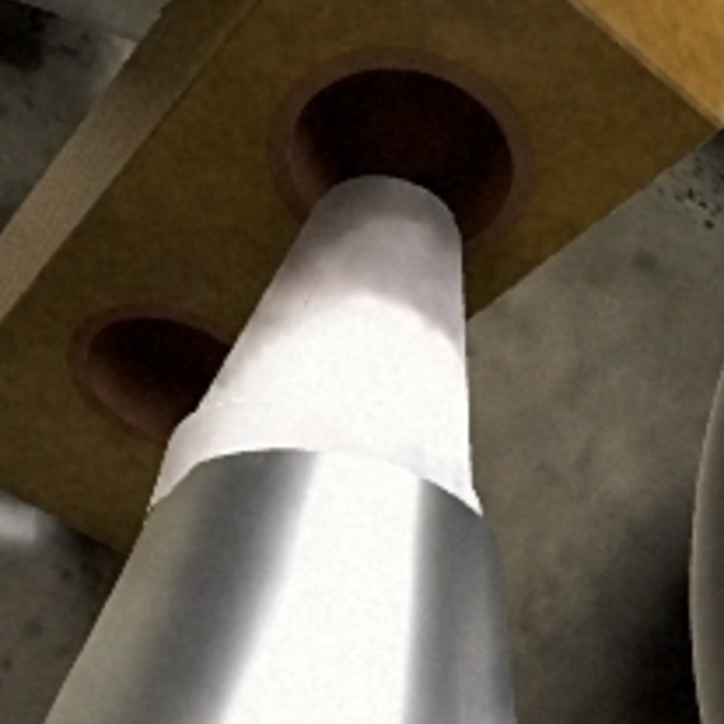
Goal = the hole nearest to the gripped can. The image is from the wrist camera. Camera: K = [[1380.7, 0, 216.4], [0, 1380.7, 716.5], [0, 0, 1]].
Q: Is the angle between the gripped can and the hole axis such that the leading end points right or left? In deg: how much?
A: right, 1°

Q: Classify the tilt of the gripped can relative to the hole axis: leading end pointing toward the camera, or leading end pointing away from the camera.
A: toward

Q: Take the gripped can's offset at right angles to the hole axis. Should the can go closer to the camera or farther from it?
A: Closer

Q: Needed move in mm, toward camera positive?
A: 1.9 mm
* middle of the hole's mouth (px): [399, 167]
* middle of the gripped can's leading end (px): [388, 216]
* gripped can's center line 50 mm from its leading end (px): [307, 583]
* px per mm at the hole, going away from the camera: 6.8
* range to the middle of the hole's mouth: 18.1 cm
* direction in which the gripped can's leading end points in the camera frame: [0.22, -0.92, 0.34]
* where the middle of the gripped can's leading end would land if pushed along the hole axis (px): [396, 180]
